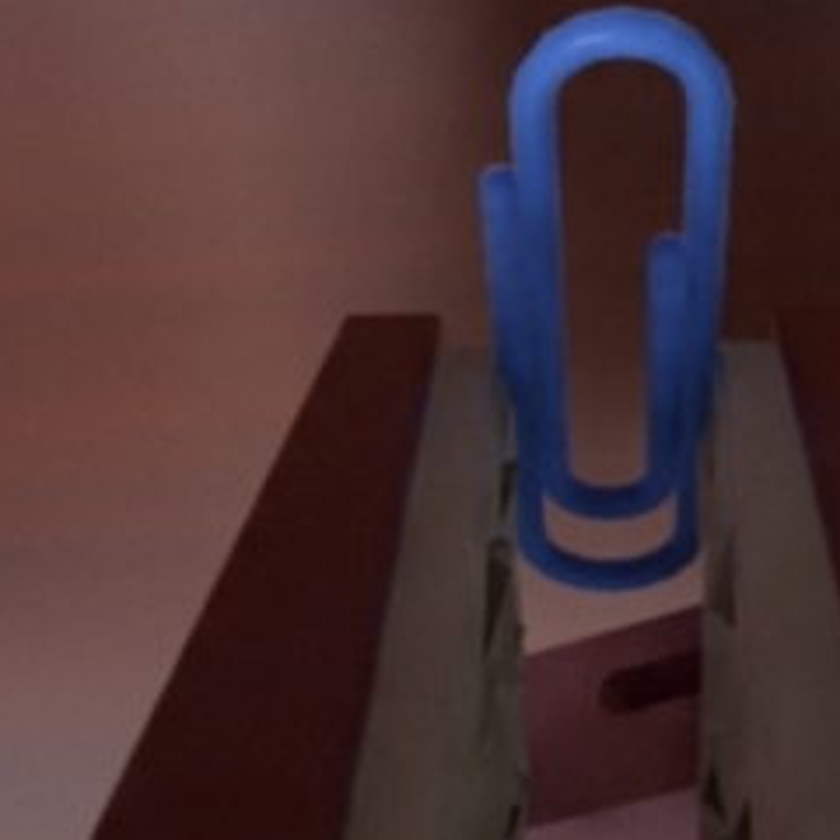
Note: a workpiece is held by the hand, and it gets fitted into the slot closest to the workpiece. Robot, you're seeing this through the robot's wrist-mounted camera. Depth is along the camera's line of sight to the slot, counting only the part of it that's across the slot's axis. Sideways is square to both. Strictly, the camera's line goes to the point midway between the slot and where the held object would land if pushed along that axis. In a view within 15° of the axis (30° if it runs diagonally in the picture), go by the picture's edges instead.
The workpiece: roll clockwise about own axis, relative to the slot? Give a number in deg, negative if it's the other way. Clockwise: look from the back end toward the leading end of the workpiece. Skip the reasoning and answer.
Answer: -0.2

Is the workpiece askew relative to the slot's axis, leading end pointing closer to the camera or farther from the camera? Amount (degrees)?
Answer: 15.9° farther

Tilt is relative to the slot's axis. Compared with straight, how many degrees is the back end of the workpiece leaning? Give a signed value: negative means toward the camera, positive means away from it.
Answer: -15.9°

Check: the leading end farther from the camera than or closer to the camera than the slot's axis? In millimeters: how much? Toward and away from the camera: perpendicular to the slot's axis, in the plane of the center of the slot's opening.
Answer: 0.2 mm farther

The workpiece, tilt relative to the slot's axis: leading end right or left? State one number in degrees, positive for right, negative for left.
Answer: -21.4

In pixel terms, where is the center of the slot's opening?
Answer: (687, 673)

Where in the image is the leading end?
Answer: (610, 586)

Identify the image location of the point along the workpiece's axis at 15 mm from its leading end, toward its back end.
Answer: (606, 333)

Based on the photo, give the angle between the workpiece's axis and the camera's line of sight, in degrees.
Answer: 35.3

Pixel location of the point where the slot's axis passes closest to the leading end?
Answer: (615, 587)

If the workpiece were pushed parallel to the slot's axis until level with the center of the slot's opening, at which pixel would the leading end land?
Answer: (682, 672)
